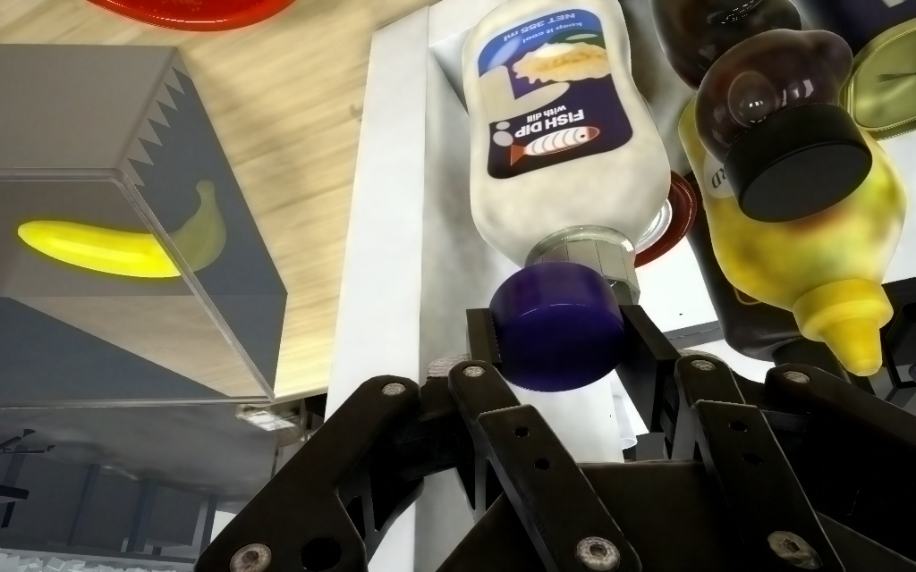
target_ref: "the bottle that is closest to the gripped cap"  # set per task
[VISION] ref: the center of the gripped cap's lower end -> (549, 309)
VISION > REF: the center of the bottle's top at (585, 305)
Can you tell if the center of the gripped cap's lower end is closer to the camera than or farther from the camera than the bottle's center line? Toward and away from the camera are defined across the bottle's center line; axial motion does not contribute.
closer

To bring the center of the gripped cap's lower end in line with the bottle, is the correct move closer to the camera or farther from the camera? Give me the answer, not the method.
farther

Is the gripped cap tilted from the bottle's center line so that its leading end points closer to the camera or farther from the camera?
farther
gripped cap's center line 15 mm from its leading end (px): (557, 346)
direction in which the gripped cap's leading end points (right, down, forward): [-0.03, -0.68, 0.73]
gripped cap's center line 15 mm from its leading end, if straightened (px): (555, 352)
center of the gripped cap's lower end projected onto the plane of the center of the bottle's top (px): (547, 289)
